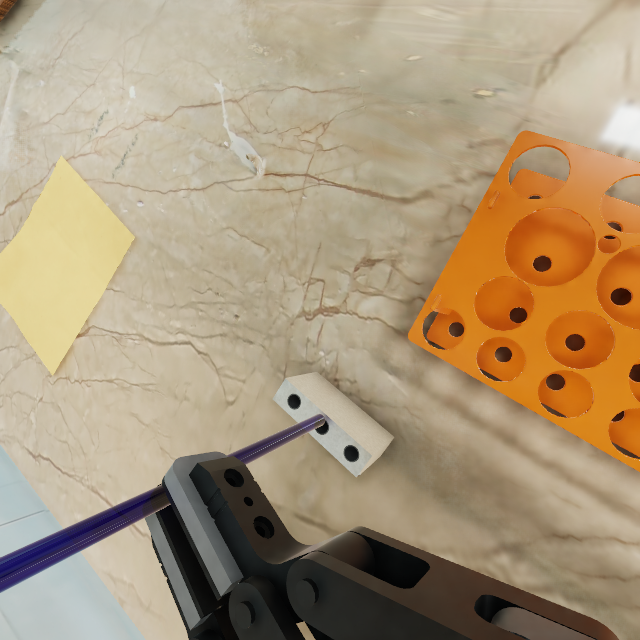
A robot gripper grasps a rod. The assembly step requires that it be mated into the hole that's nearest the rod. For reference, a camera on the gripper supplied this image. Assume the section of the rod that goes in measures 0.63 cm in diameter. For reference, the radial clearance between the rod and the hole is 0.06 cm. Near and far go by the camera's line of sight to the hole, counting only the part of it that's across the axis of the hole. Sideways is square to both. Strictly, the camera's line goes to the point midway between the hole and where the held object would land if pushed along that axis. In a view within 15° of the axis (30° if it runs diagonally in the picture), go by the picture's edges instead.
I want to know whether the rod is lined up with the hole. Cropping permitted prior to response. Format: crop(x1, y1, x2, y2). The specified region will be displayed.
crop(260, 380, 360, 480)
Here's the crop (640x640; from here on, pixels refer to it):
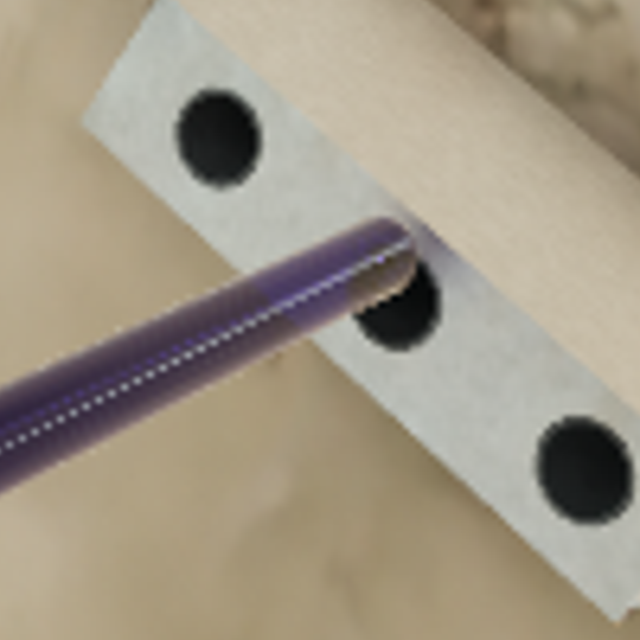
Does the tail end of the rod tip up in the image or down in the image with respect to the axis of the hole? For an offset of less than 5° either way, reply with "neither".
neither
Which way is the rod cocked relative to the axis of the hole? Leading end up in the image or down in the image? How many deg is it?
up, 1°
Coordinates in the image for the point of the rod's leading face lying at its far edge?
x=367, y=260
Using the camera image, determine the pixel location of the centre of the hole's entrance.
x=394, y=298
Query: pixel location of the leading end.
x=394, y=248
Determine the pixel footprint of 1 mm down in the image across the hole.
12.3
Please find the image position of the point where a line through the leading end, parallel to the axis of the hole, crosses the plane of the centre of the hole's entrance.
x=399, y=246
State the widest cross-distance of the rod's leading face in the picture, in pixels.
68 px
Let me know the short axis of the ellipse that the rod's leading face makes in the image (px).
58 px
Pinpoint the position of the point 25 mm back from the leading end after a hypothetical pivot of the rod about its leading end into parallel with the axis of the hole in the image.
x=246, y=313
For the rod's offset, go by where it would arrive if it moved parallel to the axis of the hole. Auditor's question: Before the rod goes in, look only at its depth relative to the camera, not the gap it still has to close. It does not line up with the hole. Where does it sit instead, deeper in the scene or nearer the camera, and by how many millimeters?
Nearer the camera, 2.4 mm
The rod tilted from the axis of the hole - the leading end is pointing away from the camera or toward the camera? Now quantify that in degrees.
away, 1°
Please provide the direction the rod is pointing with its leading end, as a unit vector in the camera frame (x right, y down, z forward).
[0.43, 0.02, 0.90]
